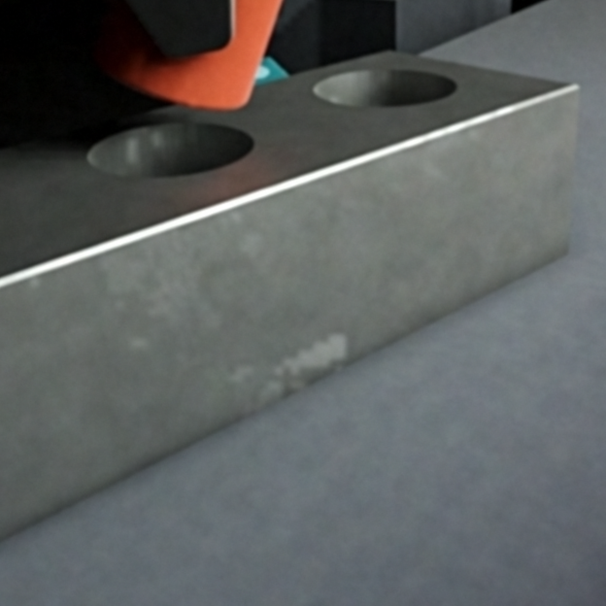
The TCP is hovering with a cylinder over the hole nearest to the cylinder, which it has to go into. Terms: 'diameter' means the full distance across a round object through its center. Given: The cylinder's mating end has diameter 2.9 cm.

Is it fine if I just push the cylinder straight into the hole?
No. Swing the cylinder's upper end 22 deg left and 4 deg farther from the camera, pivoting on its bottom. Shift the cylinder 0.9 mm left and 5.4 mm closer to the camera. Then push it straight in.
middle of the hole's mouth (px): (171, 148)
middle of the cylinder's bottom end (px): (170, 78)
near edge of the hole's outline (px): (173, 177)
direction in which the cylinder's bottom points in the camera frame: [-0.31, 0.89, 0.34]
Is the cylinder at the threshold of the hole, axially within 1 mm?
no
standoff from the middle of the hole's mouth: 11.2 mm
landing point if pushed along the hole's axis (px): (175, 138)
